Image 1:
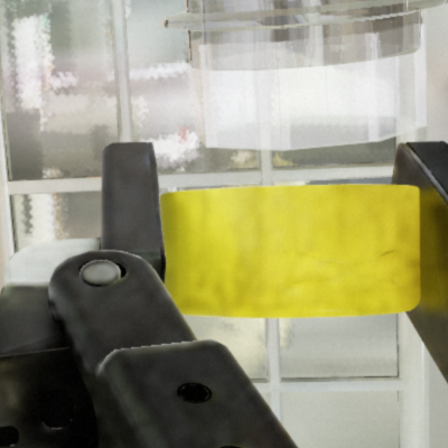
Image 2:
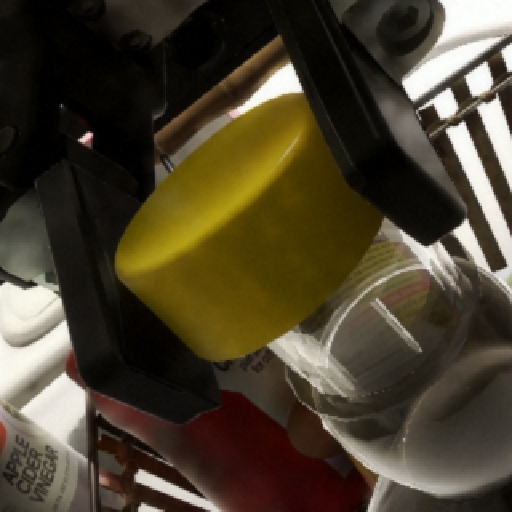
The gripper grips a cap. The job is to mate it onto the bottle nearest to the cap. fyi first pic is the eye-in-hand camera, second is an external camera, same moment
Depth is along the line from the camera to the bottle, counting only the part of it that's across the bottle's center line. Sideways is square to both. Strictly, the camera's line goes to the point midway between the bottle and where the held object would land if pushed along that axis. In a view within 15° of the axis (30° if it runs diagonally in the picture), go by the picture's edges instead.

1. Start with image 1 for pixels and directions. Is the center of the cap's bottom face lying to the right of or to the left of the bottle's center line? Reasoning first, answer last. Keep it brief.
Leading end at (286,190), bottle at (307,131)
Gap along the axis ≈ 8.9 mm
Pushed straight on, it lands at (284,125)
Its miss has a component of 22.5 px to the left
Scale that way ≈ 7.82 px/mm
Offset = 22.5 / 7.82 = 2.9 mm
Final answer: left
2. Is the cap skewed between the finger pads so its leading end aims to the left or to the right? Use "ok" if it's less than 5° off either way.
ok
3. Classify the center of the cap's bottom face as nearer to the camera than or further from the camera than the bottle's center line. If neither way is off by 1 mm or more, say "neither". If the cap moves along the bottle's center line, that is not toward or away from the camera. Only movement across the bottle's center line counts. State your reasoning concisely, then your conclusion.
Image 1: leading end at (286,190), bottle at (307,131)
Image 2: leading end at (288,260), bottle at (324,258)
Let g be the gap along the axis, d the offset away from image 1's camera, and s the offset to the right in image 1
s ≈ -2.9 mm
In image 1 it looks 7.8 mm out along the axis: 0.99 g - 0.15 d = 7.8
In image 2 it looks 3.2 mm out along the axis: 0.79 g - 0.61 d - 0.08 s = 3.2
Solving: g = 8.9 mm, d = 6.6 mm
Final answer: further
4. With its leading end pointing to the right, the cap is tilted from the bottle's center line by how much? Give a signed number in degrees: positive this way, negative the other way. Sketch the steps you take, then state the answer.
Leading end at (286,190)
10 mm back along its center line: (288,264)
If it were straight, that would be at (289,262)
The difference has a component of 1.2 px to the left
At about 7.47 px/mm, that's 1.2 / 7.47 = 0.2 mm
Its tail end leans asin(0.2 / 10) = 1° that way, so its leading end points to the right
Final answer: +1
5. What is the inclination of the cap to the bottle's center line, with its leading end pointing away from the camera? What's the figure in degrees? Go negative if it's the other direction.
+14
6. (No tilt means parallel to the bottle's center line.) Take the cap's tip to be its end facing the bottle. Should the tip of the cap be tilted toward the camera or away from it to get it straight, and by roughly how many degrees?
Toward the camera, 14°
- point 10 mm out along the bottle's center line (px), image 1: (309,208)
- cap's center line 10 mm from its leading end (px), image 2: (240,209)
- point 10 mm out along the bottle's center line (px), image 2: (285,217)
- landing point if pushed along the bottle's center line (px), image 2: (324,296)
